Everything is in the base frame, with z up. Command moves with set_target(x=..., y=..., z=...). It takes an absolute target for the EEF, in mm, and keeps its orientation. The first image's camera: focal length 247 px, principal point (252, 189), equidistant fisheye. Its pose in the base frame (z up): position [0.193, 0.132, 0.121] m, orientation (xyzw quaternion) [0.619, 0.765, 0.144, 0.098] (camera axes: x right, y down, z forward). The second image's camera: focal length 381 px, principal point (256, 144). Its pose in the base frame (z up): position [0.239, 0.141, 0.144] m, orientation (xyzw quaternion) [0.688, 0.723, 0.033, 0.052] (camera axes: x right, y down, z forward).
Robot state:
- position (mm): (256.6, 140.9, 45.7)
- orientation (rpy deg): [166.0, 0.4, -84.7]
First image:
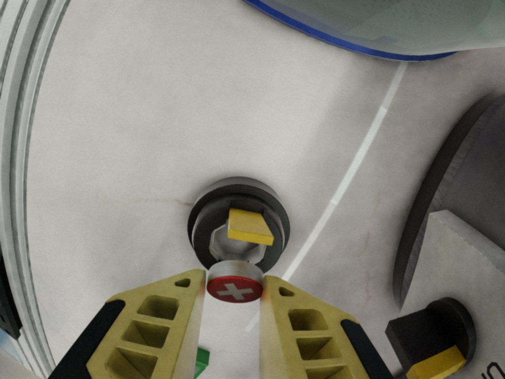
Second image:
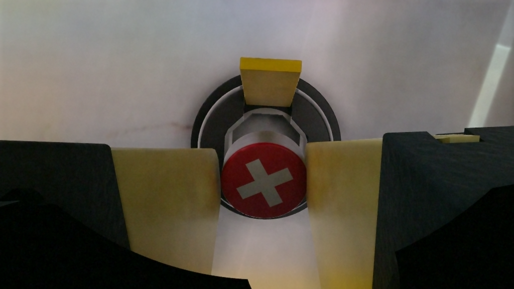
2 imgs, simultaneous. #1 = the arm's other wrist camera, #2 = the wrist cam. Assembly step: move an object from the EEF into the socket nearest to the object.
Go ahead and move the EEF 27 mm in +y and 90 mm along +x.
set_target(x=346.6, y=167.9, z=45.7)

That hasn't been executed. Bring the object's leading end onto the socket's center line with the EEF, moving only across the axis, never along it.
set_target(x=256.6, y=140.9, z=45.7)
